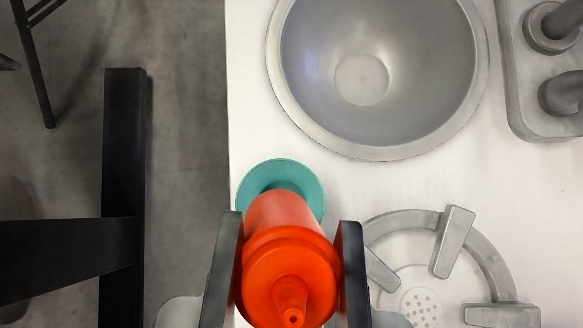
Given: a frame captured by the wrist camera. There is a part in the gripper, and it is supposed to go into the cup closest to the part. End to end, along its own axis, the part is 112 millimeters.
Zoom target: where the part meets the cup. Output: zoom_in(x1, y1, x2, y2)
zoom_in(230, 78, 480, 328)
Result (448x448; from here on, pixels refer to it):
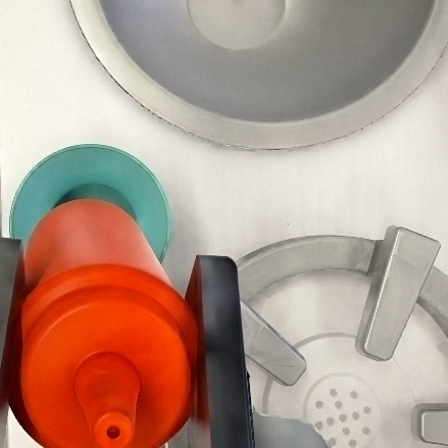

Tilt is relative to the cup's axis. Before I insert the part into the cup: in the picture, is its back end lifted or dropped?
Dropped

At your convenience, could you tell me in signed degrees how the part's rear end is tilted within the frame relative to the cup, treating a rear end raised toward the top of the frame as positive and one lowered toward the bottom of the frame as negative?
-11.3°

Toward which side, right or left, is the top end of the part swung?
right

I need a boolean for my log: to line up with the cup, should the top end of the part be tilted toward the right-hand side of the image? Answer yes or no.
no

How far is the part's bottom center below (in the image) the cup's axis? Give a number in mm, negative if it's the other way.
10.1

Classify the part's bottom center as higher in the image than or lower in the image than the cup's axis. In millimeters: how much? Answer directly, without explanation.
10.1 mm lower

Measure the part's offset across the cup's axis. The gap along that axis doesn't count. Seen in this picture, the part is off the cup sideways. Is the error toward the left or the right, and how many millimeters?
Toward the left, 0.7 mm

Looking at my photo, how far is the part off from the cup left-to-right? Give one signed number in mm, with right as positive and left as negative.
-0.7 mm
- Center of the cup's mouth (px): [90, 224]
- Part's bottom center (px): [86, 258]
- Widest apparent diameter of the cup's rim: 156 px
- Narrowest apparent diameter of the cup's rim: 153 px
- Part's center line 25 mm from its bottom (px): [90, 279]
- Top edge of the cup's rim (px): [90, 146]
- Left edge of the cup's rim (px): [12, 224]
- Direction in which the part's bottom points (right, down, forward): [-0.07, -0.07, 1.00]
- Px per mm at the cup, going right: 3.3
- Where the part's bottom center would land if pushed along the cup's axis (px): [87, 258]
